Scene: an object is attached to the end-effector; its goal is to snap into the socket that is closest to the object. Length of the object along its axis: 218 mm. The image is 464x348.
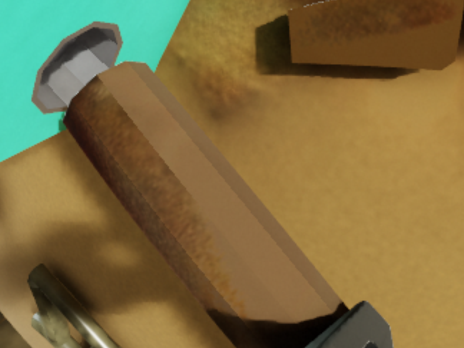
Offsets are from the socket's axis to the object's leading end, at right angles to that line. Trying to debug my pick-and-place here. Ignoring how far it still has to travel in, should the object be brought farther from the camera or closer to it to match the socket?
Closer
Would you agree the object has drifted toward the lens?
No
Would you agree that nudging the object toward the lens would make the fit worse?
No
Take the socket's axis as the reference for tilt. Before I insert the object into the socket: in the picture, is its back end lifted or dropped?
Dropped
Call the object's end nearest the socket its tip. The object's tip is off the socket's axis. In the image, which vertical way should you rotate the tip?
Down
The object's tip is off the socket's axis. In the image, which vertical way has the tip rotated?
Up
